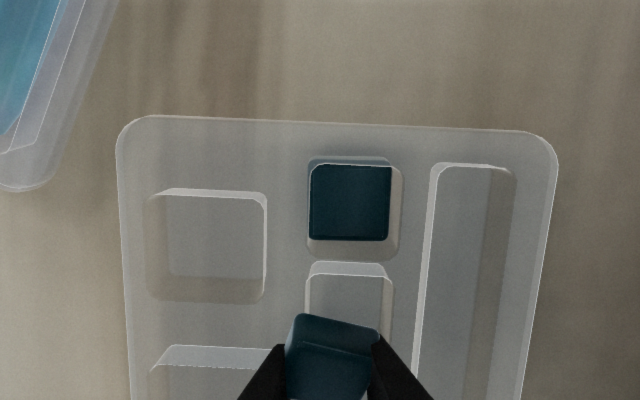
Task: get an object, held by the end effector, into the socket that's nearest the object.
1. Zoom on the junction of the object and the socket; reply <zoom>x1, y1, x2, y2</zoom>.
<zoom>210, 180, 430, 400</zoom>
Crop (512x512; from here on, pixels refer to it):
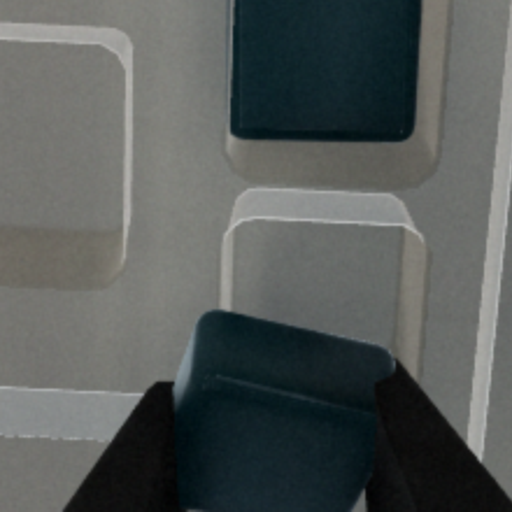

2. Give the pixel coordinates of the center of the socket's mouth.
(320, 322)

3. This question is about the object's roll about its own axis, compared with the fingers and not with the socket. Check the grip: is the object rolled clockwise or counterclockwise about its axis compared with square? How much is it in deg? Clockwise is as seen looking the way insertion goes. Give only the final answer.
Clockwise, 16.8 degrees

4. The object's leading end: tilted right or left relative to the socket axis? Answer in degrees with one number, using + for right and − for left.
1.5

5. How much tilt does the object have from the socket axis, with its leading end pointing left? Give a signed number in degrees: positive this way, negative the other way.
-1.5

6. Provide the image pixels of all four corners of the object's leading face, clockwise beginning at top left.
(202, 296), (398, 339), (336, 462), (156, 425)

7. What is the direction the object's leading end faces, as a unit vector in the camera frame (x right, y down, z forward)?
[0.03, -0.53, 0.85]

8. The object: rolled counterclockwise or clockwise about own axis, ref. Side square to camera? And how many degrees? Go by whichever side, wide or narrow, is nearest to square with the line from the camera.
Clockwise, 15.2 degrees

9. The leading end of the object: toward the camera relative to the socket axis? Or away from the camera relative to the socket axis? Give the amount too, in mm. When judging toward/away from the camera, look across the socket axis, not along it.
Away, 3.5 mm

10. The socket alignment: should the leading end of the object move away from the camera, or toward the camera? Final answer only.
Toward

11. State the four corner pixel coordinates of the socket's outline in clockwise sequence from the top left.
(222, 217), (432, 228), (414, 423), (214, 412)

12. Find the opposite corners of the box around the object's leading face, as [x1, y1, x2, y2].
[156, 296, 398, 462]

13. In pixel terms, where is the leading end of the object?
(273, 384)

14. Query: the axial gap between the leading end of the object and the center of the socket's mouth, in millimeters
6.3 mm

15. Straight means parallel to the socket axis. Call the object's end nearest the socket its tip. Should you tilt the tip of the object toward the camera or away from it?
away

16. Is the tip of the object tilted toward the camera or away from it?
toward

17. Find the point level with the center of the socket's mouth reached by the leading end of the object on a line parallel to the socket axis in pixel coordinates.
(273, 353)

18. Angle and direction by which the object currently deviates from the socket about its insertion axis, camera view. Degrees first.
13.4° clockwise

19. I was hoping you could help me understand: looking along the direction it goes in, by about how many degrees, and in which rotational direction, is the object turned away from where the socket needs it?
13.4° clockwise

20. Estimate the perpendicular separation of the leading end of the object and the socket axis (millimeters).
6.3 mm
